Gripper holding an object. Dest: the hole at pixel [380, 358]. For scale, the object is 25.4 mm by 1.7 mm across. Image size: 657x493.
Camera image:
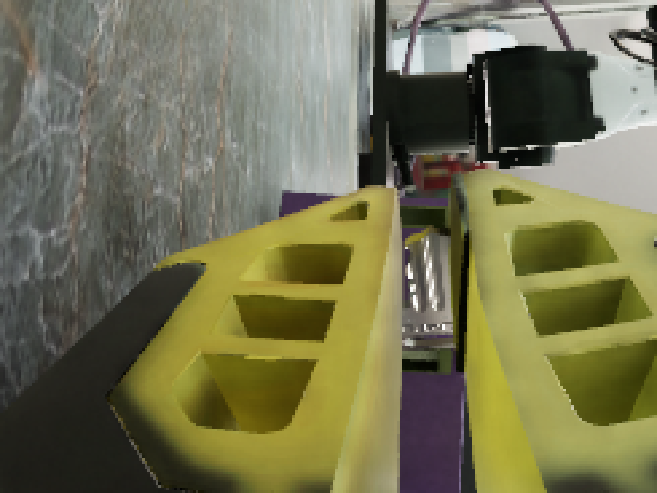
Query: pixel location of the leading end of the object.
[440, 345]
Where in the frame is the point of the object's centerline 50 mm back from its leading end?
[429, 234]
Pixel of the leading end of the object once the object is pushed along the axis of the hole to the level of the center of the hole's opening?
[441, 359]
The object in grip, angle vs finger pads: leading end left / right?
right
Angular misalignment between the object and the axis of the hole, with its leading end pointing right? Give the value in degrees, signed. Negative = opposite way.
1
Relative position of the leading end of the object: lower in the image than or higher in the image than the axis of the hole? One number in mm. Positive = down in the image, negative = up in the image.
0.5
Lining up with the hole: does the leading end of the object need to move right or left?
left
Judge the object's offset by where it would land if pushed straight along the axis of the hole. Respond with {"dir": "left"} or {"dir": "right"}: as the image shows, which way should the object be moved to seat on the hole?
{"dir": "left"}
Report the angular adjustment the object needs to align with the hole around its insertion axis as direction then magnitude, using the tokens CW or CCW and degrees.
CW 6
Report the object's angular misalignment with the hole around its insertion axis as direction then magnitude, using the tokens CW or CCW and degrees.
CCW 6
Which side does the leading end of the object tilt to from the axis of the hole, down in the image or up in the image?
down
